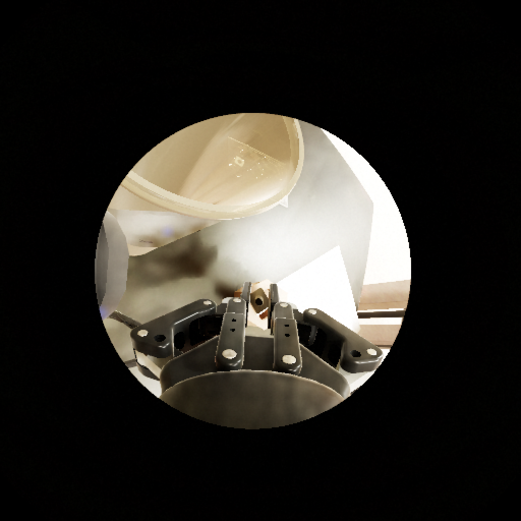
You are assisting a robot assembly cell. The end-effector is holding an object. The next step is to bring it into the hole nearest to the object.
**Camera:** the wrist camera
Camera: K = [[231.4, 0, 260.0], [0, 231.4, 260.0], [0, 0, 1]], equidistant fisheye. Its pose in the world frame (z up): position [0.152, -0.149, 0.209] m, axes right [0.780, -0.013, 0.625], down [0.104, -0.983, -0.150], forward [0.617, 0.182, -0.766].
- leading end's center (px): [258, 303]
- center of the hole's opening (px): [265, 304]
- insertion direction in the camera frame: [-0.11, 0.18, 0.98]
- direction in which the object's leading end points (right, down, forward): [-0.04, 0.33, 0.94]
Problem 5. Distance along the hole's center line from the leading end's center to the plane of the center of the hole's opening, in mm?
Unclear when looking along the axis: about 0 to 11 mm. A look from the side would settle it.
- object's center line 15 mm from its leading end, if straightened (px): [260, 303]
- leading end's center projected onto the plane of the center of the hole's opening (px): [257, 303]
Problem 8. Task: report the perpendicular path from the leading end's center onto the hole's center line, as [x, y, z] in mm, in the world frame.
[5.8, -0.9, 3.7]
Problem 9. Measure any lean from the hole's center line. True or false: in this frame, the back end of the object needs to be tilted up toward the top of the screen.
False
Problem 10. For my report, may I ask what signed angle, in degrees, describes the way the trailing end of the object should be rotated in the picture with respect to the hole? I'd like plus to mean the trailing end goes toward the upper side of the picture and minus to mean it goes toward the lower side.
-9°
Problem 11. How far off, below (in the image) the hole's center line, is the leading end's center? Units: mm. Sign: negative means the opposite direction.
-1
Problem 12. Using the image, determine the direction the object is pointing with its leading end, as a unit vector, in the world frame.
[0.58, -0.16, -0.80]
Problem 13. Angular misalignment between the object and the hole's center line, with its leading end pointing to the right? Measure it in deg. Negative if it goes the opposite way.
4
